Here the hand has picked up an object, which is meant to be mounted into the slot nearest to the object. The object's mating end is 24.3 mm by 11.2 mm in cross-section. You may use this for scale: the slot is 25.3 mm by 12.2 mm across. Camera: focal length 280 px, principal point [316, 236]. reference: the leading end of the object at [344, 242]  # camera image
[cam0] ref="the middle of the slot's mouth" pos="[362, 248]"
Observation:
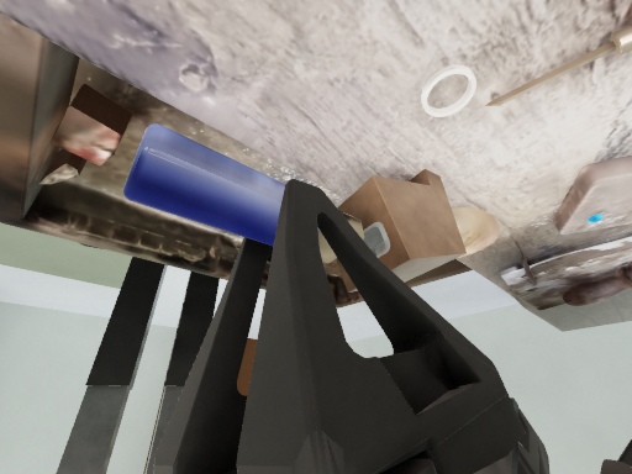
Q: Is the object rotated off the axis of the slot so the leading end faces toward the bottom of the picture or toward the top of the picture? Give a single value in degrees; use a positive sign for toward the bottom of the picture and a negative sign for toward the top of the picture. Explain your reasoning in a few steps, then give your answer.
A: Leading end at [344, 242]
50 mm back along its center line: [237, 198]
If it were straight, that would be at [231, 246]
The difference has a component of 48.1 px toward the top of the picture
At about 3.08 px/mm, that's 48.1 / 3.08 = 15.6 mm
Its tail end leans asin(15.6 / 50) = 18° that way, so its leading end points toward the bottom of the picture
Final answer: 18
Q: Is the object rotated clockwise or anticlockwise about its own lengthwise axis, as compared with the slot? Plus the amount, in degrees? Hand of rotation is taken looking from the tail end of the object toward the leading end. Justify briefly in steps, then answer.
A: Across its leading end, its midline runs from [327, 255] to [364, 228]
Matched to the slot, that would run from [327, 253] to [365, 230]
So it's rolled about 4° anticlockwise
Final answer: Anticlockwise, 4°
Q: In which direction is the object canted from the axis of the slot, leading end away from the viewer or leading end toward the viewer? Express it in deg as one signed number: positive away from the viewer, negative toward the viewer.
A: 0
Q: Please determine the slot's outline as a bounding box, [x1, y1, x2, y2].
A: [343, 226, 385, 269]
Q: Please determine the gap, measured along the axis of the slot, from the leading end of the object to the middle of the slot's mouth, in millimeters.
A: 11.9 mm
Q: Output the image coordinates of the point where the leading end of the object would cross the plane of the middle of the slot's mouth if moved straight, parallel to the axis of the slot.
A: [363, 241]
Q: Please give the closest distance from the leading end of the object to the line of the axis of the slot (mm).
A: 3.2 mm
